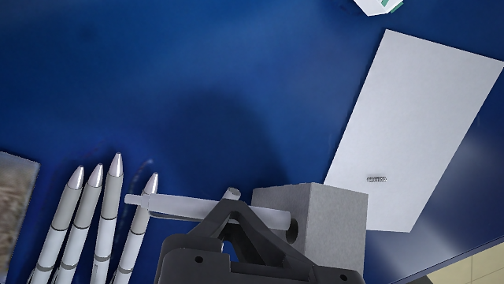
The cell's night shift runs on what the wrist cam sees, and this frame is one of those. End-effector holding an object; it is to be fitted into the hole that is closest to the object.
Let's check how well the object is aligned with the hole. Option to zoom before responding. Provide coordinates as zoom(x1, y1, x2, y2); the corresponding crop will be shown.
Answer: zoom(240, 180, 340, 280)
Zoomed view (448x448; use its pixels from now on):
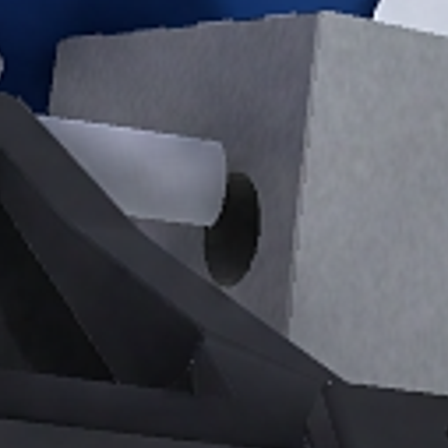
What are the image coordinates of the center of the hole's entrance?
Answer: [230, 228]
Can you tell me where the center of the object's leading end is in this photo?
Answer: [212, 183]
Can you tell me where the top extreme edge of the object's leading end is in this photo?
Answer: [216, 141]
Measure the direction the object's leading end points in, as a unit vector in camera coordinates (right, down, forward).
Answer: [0.97, 0.17, 0.19]
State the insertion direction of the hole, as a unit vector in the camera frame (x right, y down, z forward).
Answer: [0.91, 0.22, 0.34]
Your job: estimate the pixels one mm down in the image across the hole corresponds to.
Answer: 7.6
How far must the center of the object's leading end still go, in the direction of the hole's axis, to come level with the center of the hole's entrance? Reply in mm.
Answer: 2 mm
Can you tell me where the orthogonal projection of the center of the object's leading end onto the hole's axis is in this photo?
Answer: [218, 226]
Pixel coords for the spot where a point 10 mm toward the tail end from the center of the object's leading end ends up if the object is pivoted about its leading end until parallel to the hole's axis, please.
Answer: [147, 173]
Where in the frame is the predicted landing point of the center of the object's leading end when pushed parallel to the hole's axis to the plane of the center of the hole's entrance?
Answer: [224, 185]
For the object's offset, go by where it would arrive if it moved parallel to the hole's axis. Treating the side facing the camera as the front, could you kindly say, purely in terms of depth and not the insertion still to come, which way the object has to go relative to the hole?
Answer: Toward the front
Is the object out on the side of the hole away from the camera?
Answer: Yes
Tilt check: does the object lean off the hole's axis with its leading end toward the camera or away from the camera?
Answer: toward
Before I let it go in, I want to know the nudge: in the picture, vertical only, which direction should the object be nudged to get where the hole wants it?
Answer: Down
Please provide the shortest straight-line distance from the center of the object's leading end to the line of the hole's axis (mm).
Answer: 6
